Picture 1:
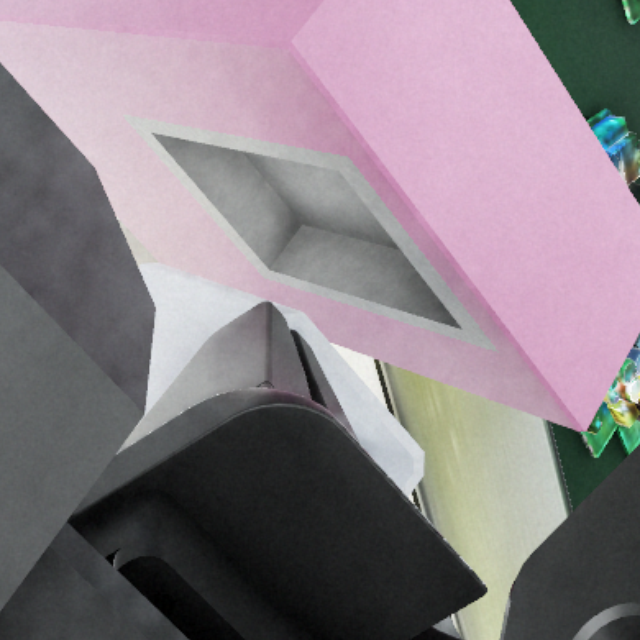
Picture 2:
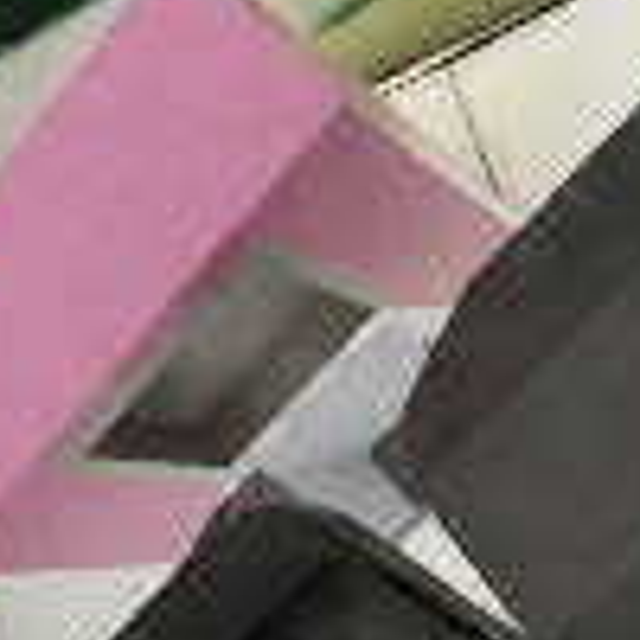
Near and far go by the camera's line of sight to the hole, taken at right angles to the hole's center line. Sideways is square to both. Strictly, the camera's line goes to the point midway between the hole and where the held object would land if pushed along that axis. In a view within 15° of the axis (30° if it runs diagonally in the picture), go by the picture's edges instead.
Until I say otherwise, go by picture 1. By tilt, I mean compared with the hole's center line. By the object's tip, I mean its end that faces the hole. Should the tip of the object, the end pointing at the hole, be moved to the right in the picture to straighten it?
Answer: No

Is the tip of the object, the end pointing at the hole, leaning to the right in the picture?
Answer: Yes

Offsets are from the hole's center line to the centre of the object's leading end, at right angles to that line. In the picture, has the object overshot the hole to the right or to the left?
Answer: It has overshot to the right.

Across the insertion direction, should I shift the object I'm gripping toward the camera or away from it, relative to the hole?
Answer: I should shift it toward the camera.

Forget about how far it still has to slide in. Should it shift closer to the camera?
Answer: Yes

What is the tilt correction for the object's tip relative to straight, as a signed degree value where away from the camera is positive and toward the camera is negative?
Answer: +2°

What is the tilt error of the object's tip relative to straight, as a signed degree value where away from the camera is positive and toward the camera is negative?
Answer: -2°
